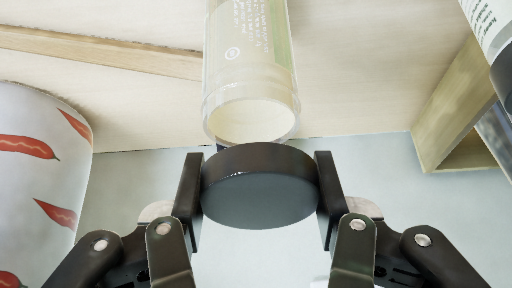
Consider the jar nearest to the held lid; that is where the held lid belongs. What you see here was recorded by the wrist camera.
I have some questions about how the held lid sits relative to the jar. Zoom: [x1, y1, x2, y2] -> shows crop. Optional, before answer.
[160, 50, 350, 240]
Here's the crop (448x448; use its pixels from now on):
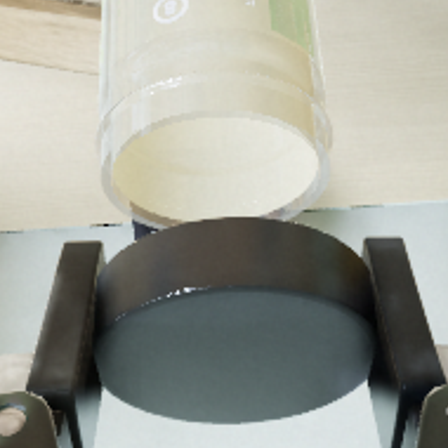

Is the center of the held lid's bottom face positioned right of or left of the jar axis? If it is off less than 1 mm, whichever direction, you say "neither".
Right

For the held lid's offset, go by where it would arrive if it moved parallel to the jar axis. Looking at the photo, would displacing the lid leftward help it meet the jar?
Yes

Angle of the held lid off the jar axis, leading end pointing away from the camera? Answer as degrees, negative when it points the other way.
8

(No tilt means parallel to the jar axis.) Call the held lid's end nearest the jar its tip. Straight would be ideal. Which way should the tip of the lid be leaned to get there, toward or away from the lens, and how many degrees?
Toward the lens, 8°

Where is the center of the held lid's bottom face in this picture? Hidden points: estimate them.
(233, 301)

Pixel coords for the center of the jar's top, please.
(216, 180)

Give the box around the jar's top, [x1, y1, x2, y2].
[100, 110, 332, 235]

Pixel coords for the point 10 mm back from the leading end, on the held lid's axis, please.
(235, 350)

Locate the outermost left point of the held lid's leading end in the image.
(93, 307)

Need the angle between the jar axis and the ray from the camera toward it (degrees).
57 degrees

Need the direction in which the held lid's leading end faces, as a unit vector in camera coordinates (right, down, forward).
[-0.03, -0.79, 0.61]

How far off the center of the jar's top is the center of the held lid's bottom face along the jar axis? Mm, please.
26 mm

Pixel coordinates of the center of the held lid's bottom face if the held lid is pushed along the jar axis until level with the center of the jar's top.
(226, 178)
